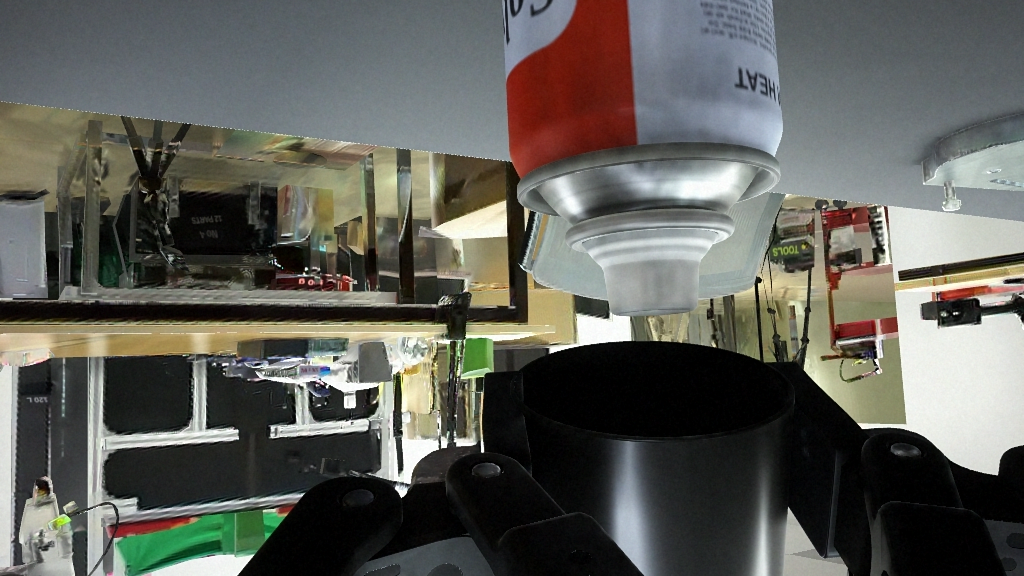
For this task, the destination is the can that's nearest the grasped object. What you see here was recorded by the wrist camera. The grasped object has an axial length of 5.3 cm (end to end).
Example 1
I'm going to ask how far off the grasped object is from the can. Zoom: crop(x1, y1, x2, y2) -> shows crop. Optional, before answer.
crop(420, 136, 860, 576)
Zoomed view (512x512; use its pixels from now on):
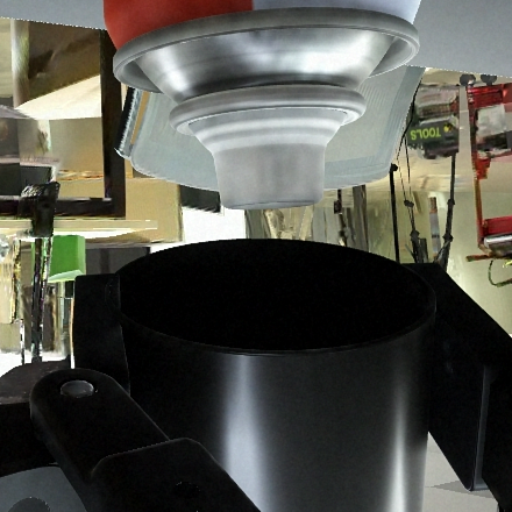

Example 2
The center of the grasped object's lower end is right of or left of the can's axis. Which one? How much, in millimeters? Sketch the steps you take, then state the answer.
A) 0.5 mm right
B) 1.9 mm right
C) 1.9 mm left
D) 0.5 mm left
Leading end at [265, 285], can at [272, 205]
Gap along the axis ≈ 13.0 mm
Pushed straight on, it lands at [260, 206]
Its miss has a component of 11.9 px left
Scale that way ≈ 6.15 px/mm
Offset = 11.9 / 6.15 = 1.9 mm
Final answer: C

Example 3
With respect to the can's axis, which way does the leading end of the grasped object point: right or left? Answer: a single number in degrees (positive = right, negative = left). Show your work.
Leading end at [265, 285]
30 mm back along its center line: [265, 452]
If it were straight, that would be at [278, 474]
The difference has a component of 12.3 px left
At about 6.14 px/mm, that's 12.3 / 6.14 = 2.0 mm
Its rear end leans asin(2.0 / 30) = 4° that way, so its leading end points right
Final answer: 4

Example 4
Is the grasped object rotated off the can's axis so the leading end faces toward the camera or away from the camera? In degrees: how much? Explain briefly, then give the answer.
If it were straight, the grasped object would be seen about 90° from end-on
It's seen about 110° from end-on
Its rear end leans 110 - 90 = 20° away from the camera, so its leading end points toward the camera
Final answer: toward, 20°

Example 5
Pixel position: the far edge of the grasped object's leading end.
[266, 237]

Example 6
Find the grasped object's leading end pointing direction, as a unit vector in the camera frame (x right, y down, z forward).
[-0.03, -0.97, -0.23]

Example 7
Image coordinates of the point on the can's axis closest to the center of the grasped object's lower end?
[277, 285]
